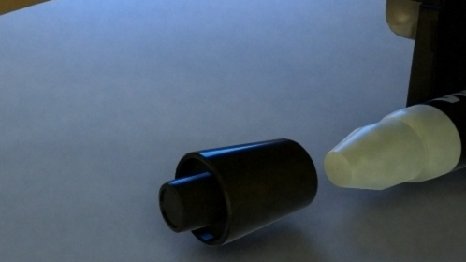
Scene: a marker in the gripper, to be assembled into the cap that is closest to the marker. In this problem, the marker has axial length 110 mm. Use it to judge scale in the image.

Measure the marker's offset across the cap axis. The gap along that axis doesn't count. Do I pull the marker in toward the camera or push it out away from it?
Push it out away from the camera, 1.4 mm.
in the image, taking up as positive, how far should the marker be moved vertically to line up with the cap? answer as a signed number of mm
+1.9 mm
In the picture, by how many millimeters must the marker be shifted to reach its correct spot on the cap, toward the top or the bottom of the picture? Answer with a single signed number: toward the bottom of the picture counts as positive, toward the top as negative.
-1.9 mm
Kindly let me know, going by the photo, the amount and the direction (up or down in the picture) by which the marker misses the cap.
Down, 1.9 mm
